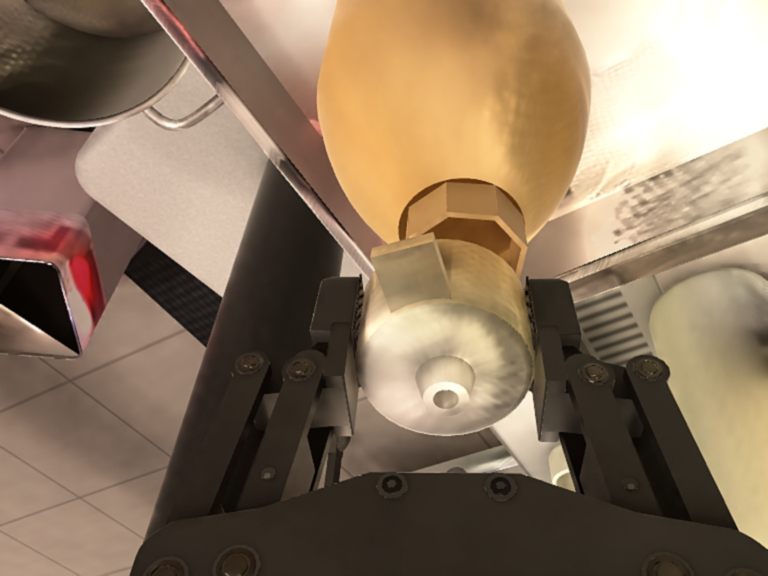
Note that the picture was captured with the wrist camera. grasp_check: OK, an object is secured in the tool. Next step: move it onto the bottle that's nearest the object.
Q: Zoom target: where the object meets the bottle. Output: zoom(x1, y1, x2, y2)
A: zoom(300, 140, 630, 470)
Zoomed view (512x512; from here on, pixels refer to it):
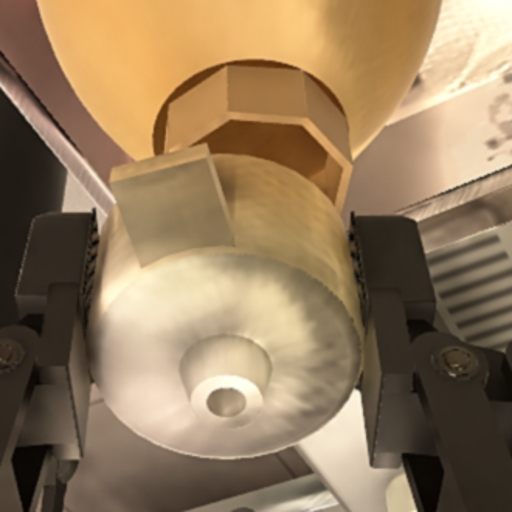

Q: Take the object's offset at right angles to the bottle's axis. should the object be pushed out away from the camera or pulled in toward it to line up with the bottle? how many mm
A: pushed out away from the camera, 2.0 mm

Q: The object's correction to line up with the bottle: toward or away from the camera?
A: Away

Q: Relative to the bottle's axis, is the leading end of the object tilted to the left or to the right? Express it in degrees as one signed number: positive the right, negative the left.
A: -1

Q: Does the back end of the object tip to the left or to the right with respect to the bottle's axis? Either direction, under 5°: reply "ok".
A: ok

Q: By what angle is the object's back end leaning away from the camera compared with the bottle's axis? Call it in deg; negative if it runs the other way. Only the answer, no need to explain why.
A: -8

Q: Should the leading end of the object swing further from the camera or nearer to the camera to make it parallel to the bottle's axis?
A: nearer

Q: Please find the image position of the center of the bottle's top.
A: (254, 188)

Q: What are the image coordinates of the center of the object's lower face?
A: (222, 258)

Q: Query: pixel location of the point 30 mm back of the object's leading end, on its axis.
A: (227, 400)

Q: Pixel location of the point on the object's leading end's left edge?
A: (97, 263)

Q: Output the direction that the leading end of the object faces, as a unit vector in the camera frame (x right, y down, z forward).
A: [0.05, -0.57, 0.82]

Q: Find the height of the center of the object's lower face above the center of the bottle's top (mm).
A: 18.1 mm

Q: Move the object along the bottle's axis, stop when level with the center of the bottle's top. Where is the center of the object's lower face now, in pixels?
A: (220, 180)

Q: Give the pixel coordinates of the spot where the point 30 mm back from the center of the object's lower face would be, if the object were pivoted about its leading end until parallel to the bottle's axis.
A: (224, 421)

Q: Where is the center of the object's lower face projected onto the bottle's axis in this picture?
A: (258, 267)
